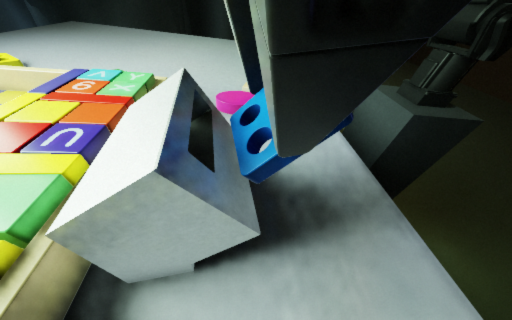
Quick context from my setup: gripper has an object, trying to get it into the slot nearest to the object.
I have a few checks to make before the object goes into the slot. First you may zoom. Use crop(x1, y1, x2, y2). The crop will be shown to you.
crop(110, 60, 370, 320)
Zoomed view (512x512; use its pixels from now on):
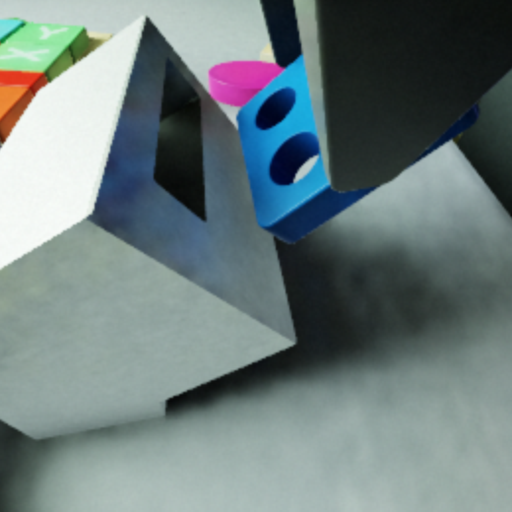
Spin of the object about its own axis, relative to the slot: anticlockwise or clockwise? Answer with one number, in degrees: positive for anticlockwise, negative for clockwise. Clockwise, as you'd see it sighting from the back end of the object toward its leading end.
1
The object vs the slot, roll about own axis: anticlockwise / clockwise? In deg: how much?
anticlockwise, 1 deg
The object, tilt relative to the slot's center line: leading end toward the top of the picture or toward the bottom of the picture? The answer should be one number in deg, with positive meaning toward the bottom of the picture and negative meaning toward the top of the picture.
9
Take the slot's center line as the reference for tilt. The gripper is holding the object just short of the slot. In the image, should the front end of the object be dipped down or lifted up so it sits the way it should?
up
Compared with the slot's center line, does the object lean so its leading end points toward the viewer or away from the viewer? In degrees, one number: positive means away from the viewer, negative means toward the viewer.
5
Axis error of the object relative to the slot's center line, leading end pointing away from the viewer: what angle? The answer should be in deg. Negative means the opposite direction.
5
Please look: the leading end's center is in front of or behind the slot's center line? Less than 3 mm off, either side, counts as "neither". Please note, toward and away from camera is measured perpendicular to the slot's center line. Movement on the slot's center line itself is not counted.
behind
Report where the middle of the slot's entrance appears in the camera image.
(183, 126)
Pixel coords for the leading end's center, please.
(255, 171)
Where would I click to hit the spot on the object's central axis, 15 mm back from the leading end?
(303, 133)
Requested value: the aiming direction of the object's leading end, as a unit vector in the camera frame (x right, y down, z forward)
[-0.77, 0.55, 0.32]
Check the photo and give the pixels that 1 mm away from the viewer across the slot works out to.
1.7
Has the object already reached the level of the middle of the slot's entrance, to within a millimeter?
no
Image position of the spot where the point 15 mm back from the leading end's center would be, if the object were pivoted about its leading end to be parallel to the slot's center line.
(309, 141)
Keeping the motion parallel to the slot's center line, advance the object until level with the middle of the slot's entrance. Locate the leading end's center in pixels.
(230, 185)
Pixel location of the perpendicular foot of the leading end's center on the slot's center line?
(211, 108)
